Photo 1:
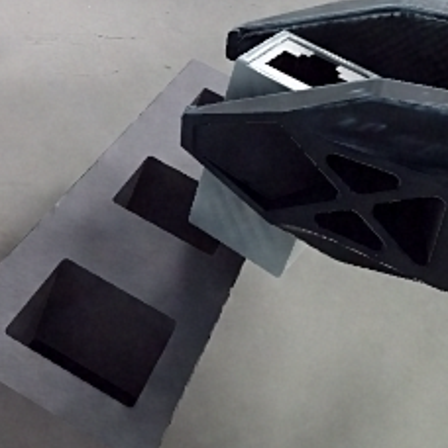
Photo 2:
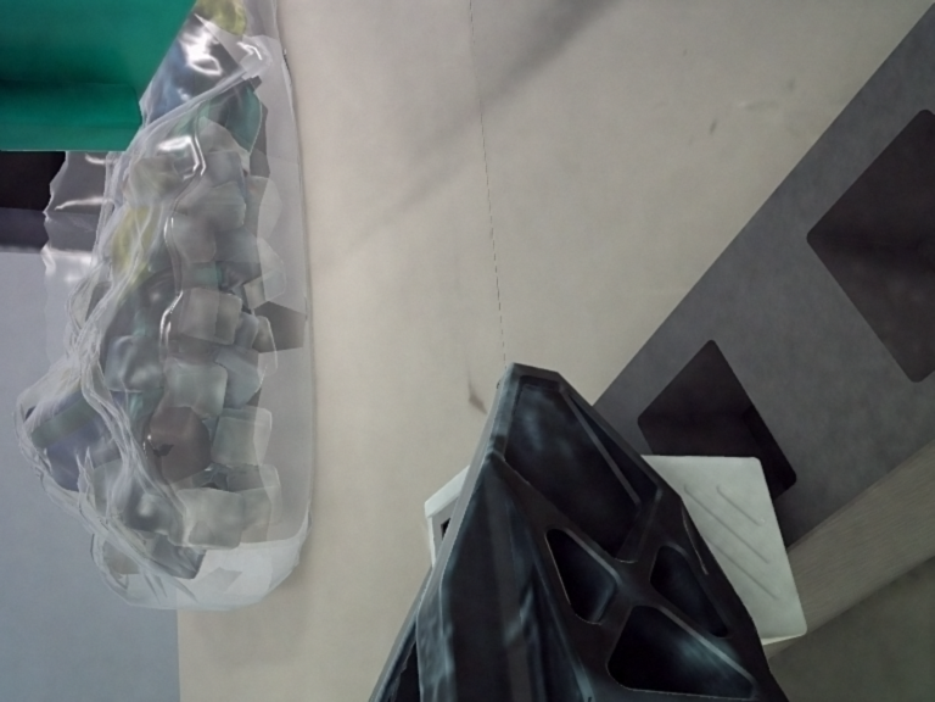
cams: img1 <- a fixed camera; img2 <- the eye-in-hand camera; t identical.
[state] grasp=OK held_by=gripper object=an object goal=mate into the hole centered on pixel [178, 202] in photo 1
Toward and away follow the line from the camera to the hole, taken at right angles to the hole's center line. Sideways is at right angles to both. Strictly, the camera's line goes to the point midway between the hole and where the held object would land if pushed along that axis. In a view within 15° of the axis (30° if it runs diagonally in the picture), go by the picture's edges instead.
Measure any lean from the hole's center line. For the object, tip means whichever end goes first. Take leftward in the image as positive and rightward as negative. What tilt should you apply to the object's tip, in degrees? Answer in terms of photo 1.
7°
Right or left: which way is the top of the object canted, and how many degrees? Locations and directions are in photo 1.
Left, 7 degrees
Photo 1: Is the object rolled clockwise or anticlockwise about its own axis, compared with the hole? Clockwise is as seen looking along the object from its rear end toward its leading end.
Clockwise
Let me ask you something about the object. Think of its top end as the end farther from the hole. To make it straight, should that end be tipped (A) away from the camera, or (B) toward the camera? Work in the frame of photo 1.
A
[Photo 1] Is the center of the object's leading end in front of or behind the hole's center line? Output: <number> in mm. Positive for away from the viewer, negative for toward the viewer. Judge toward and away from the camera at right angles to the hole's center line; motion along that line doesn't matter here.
-2
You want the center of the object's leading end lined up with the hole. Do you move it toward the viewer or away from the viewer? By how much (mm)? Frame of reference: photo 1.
2 mm away
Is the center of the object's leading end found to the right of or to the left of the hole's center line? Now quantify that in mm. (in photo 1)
15 mm right
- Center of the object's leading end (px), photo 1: (253, 227)
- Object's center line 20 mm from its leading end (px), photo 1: (285, 142)
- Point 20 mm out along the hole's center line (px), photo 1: (216, 121)
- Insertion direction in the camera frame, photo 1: [-0.33, 0.79, 0.52]
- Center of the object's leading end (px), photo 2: (736, 559)
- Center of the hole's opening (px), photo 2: (708, 446)
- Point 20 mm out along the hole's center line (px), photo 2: (583, 455)
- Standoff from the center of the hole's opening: 4 mm
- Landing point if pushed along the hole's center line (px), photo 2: (760, 555)
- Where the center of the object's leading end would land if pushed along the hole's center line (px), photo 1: (245, 243)
